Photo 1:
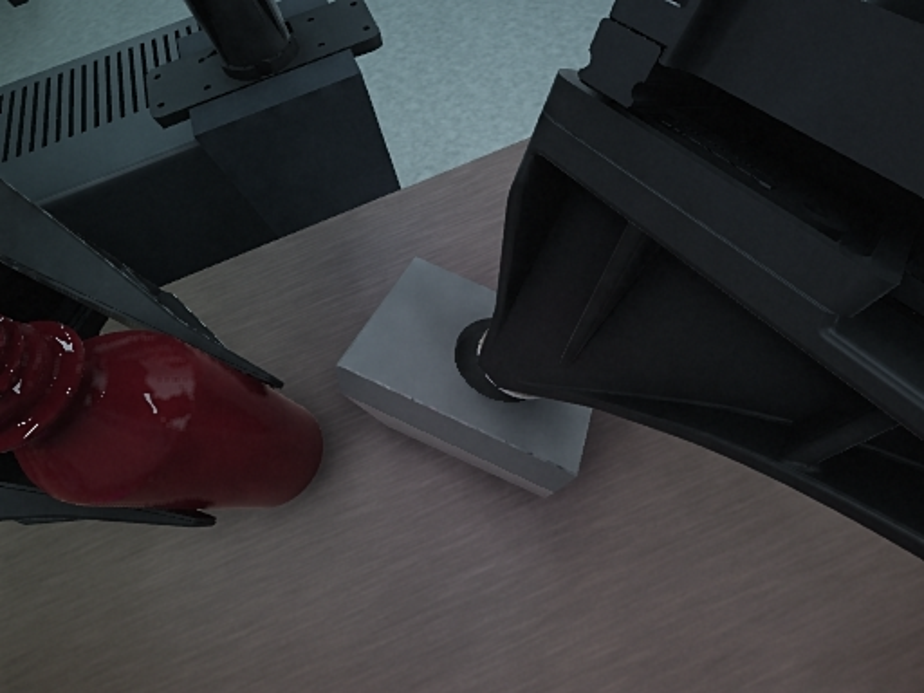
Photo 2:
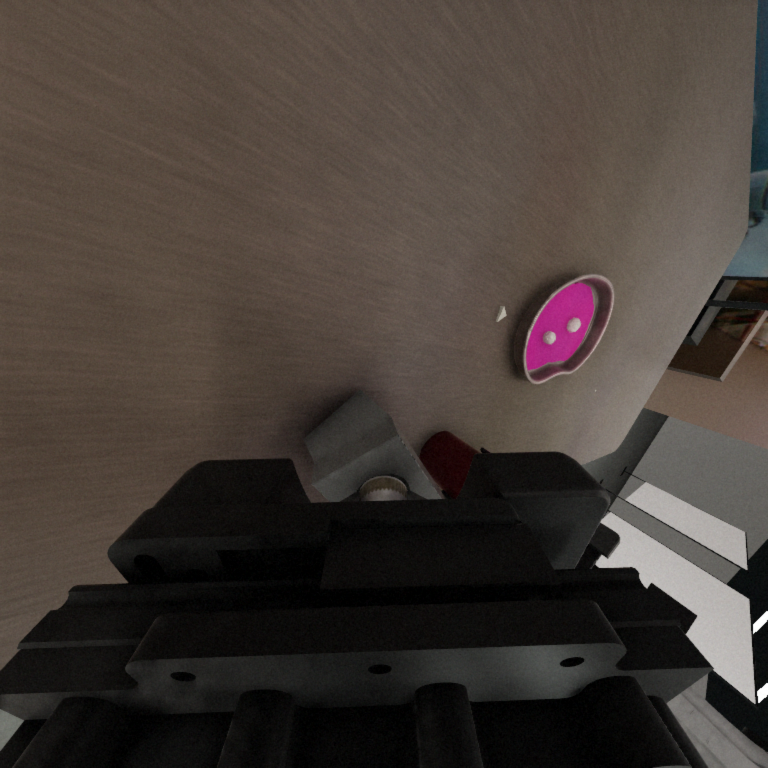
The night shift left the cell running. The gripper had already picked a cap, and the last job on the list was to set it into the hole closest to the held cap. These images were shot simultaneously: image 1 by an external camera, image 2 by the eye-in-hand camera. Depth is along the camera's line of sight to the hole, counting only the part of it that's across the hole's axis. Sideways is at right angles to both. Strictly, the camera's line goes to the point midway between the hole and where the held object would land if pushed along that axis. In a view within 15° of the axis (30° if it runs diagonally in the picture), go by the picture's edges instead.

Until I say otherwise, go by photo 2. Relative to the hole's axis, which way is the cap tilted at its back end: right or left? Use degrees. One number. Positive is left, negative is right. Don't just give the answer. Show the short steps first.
Leading end at (383, 494)
10 mm back along its center line: (383, 507)
If it were straight, that would be at (386, 507)
The difference has a component of 2.3 px left
At about 1.72 px/mm, that's 2.3 / 1.72 = 1.3 mm
Its back end leans asin(1.3 / 10) = 7° that way, so its leading end points right
=> +7

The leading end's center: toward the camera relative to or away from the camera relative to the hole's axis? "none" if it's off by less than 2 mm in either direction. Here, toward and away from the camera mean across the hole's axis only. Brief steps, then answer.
Photo 2: leading end at (383, 494), hole at (383, 495)
Photo 1: leading end at (518, 361), hole at (503, 357)
Let g be the gap along the axis, d the offset away from photo 2's camera, and s the offset to the right in photo 2
s ≈ 0.3 mm
In photo 2 it looks -0.7 mm out along the axis: 0.75 g + 0.66 d = -0.7
In photo 1 it looks 5.3 mm across the axis (right is positive): -0.95 d - 0.3 s = 5.3
Solving: g = 4.1 mm, d = -5.7 mm
=> toward

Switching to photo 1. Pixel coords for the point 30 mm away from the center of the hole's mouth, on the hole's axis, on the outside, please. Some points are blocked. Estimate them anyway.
(530, 304)

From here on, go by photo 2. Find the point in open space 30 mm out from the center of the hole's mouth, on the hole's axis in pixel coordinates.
(392, 540)

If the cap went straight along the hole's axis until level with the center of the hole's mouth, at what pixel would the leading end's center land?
(382, 489)

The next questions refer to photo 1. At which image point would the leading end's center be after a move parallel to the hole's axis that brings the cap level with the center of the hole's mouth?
(514, 367)

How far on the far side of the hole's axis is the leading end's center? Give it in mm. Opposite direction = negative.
-1.8

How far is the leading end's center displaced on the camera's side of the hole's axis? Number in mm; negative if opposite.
+1.8

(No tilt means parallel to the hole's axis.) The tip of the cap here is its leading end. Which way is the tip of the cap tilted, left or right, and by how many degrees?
Left, 4 degrees

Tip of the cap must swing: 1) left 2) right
2
